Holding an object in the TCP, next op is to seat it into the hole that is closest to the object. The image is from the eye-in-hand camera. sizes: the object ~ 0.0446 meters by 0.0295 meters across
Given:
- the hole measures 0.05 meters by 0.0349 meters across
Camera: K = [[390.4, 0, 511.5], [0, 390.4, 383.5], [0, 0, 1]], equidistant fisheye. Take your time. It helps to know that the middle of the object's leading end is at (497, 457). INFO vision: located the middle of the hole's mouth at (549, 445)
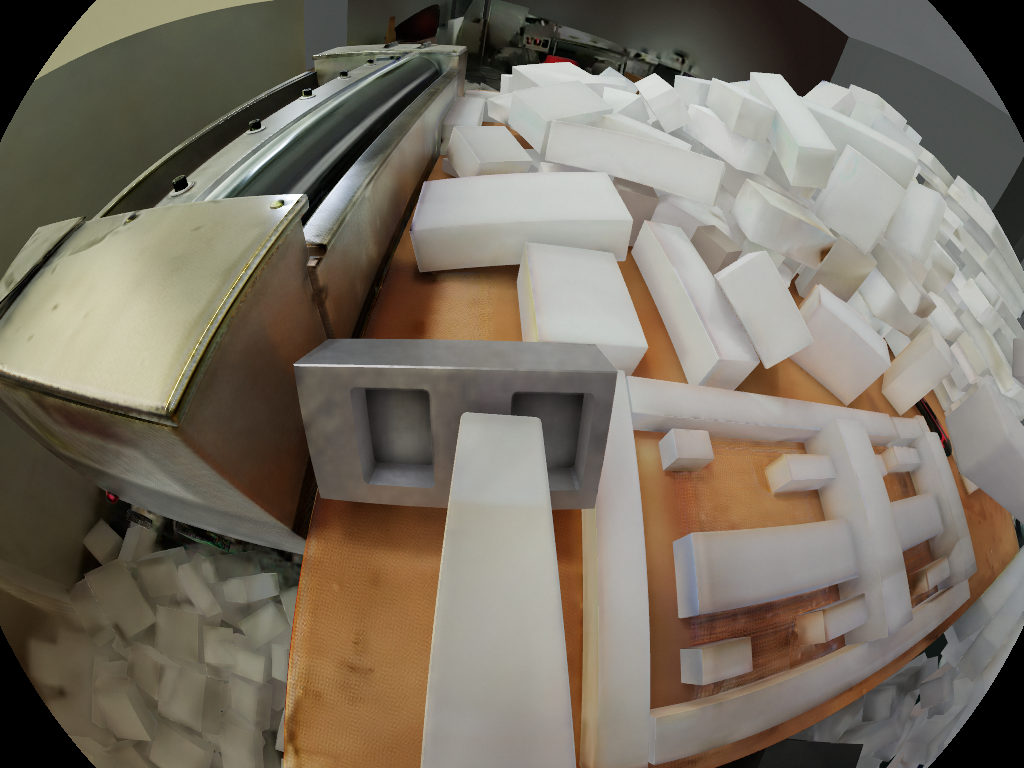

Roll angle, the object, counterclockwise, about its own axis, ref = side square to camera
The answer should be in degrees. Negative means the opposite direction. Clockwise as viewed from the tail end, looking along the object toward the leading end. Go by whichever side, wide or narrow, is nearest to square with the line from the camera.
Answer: -3

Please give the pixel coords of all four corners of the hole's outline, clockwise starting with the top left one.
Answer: (511, 391), (595, 393), (581, 490), (507, 490)

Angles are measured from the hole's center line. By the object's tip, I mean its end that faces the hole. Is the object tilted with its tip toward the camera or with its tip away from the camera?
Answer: It's tilted 10° with its tip toward the camera.

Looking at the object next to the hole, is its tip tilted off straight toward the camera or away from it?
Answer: Its tip is tilted off toward the camera.

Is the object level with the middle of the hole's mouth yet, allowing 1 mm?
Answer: No

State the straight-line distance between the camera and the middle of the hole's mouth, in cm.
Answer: 17.1 cm

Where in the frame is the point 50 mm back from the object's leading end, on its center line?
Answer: (495, 565)

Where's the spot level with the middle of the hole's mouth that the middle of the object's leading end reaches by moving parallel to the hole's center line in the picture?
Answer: (497, 440)

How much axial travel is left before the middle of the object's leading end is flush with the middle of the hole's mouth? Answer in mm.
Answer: 13.6 mm

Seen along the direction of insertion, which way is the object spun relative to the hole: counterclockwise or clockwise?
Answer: It's spun clockwise.

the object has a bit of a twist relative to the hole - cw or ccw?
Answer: cw

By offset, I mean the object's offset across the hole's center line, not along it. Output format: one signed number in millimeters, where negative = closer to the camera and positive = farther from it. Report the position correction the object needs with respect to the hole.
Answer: 5.6

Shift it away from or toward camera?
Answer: Away

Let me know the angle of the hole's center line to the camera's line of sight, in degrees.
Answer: 32°

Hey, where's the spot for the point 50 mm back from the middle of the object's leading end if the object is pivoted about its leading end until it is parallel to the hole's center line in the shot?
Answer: (498, 547)

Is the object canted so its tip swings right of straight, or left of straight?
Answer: Right

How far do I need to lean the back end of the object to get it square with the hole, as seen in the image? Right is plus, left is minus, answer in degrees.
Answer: 2°

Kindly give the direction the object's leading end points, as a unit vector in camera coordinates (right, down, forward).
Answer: [-0.01, -0.53, 0.85]
